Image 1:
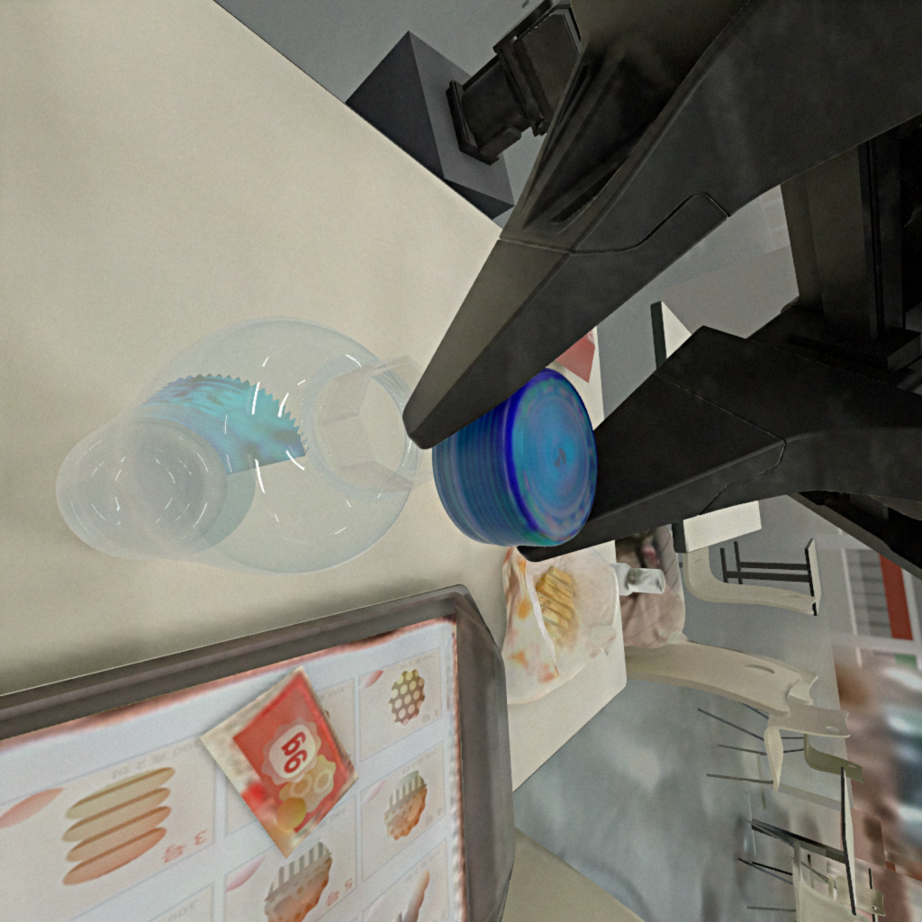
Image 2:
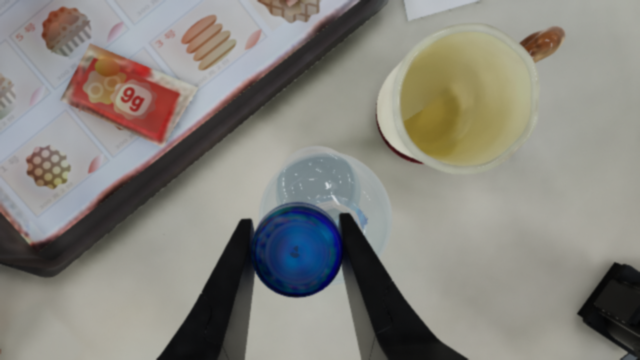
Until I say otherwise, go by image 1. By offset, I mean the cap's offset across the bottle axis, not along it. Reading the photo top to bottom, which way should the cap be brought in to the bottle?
Toward the top

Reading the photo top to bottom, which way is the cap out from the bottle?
Toward the bottom

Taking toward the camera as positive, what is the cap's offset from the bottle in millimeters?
-7.9 mm

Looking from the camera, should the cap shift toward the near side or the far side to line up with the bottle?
Near side

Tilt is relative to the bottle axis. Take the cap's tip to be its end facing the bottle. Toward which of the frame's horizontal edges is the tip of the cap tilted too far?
Toward the top edge

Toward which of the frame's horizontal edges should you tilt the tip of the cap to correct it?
Toward the bottom edge

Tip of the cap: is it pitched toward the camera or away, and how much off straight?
Away, 3°

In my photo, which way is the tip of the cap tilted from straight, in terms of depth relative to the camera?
Away from the camera
